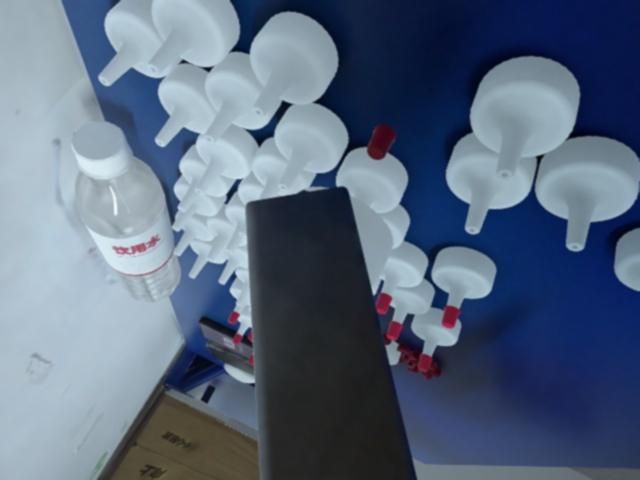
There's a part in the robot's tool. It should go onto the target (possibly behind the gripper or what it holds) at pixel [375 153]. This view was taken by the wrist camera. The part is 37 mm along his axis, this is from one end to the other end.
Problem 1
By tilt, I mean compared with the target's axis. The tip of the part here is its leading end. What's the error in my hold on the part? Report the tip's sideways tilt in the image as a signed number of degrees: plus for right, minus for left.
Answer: 3°
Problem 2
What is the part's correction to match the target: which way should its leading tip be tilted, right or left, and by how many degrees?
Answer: Left, 3 degrees
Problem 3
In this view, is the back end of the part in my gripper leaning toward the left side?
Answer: Yes
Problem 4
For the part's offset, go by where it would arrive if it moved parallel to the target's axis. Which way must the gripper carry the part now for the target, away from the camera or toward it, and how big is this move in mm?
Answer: Away from the camera, 4.0 mm.
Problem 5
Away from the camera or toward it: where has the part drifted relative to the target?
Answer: Toward it
